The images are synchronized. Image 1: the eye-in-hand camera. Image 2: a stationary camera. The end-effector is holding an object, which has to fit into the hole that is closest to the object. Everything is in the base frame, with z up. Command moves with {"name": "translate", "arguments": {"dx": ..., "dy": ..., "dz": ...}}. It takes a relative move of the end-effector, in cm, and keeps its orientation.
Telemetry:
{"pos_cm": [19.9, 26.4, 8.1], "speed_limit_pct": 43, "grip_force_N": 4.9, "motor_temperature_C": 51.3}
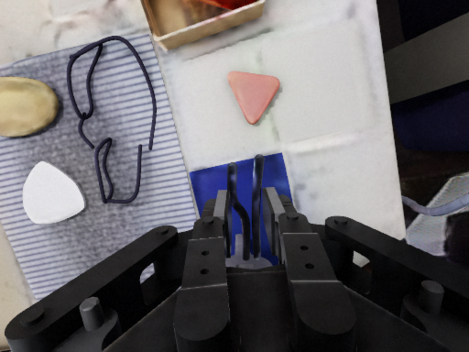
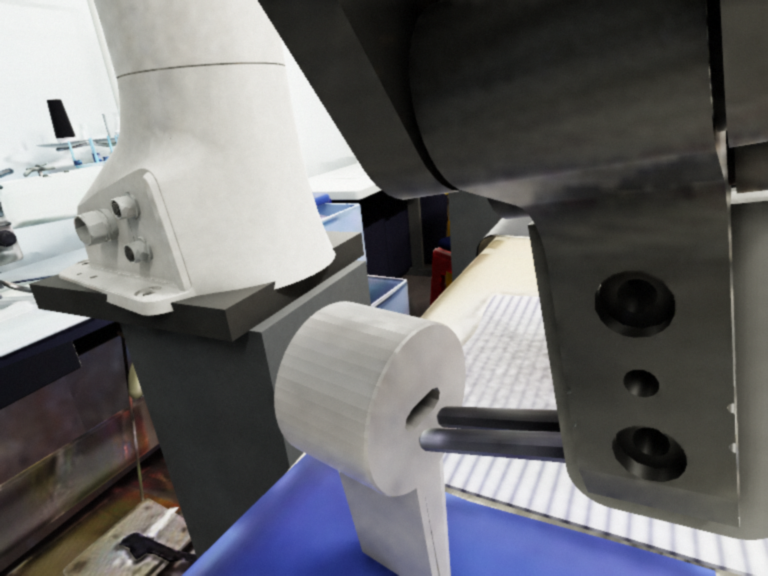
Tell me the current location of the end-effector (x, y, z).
[19.9, 26.4, 8.1]
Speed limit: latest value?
43%
